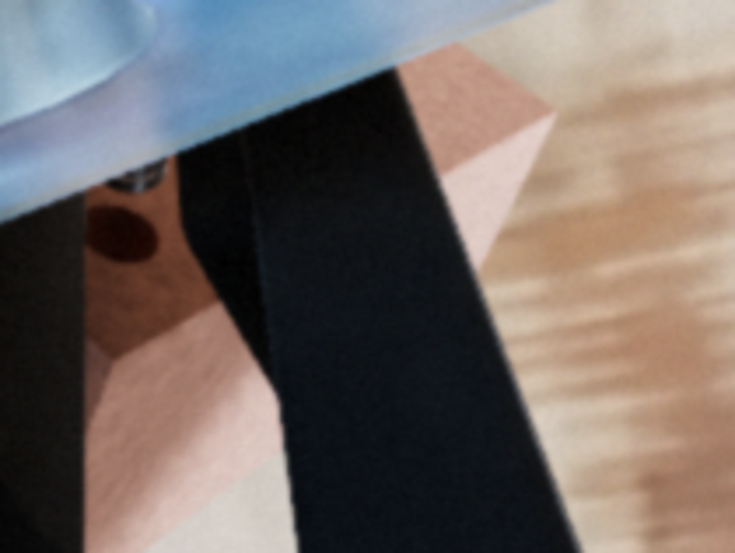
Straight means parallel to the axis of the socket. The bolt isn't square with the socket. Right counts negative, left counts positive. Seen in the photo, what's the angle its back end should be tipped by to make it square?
-11°
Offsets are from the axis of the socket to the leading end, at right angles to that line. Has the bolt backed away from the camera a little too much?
Yes
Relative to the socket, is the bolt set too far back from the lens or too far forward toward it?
Too far back from the lens, 4.2 mm.
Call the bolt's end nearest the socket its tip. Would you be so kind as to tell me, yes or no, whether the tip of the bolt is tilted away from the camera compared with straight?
Yes
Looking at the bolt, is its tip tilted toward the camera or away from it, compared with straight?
away
